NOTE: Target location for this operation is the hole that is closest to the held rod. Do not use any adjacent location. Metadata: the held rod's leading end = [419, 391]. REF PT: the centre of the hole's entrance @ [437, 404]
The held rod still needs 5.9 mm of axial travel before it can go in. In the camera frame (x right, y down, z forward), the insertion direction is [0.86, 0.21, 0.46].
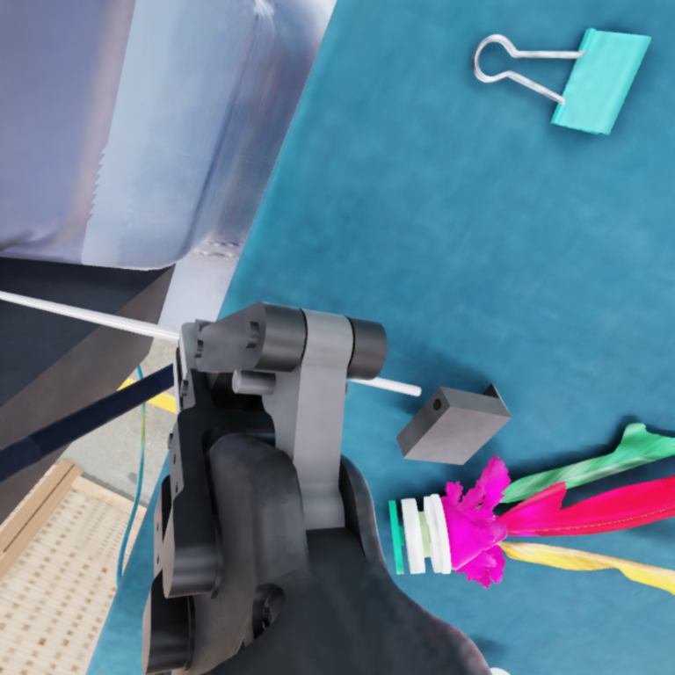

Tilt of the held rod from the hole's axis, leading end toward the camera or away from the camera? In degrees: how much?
toward, 11.0°
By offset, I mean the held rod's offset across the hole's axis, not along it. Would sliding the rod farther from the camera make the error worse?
Yes
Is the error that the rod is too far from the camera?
Yes
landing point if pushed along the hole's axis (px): [429, 393]
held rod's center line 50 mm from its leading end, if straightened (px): [323, 373]
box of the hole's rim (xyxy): [433, 398, 441, 410]
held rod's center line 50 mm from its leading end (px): [316, 368]
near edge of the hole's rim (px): [441, 405]
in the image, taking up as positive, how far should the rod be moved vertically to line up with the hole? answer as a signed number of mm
-4.1 mm
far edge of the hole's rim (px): [433, 403]
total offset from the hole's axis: 7.7 mm
